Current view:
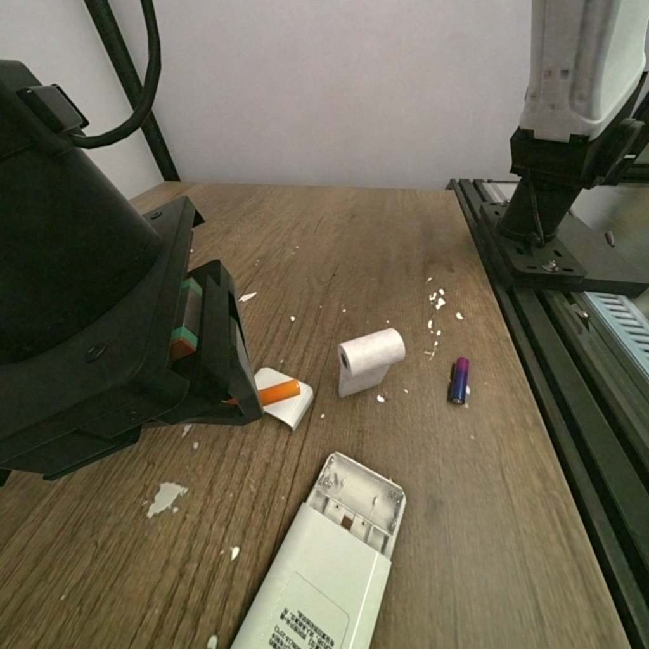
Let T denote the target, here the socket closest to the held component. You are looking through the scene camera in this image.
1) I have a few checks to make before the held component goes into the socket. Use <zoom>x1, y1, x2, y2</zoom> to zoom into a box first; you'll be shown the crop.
<zoom>220, 300, 350, 430</zoom>
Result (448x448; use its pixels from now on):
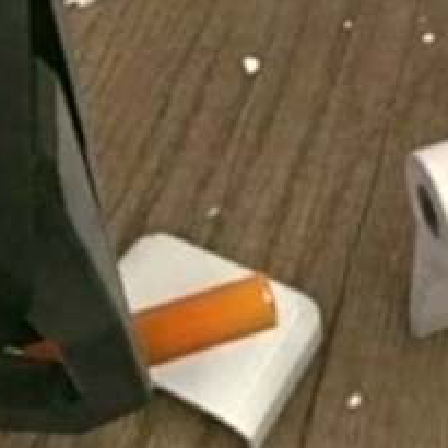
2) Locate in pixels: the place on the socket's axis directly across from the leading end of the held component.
[262, 265]
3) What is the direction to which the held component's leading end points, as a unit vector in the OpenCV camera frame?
[0.95, -0.28, 0.10]
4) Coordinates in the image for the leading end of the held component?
[272, 298]
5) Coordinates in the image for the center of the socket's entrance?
[428, 211]
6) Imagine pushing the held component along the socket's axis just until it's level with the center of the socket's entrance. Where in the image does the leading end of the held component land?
[438, 242]
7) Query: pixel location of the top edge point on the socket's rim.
[418, 183]
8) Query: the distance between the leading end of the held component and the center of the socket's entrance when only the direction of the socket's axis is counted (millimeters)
32
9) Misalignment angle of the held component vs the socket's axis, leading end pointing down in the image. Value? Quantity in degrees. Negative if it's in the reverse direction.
1
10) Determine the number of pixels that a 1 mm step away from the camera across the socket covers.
1.3
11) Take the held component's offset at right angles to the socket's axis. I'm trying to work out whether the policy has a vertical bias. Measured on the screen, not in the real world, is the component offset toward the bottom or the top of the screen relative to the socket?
Bottom
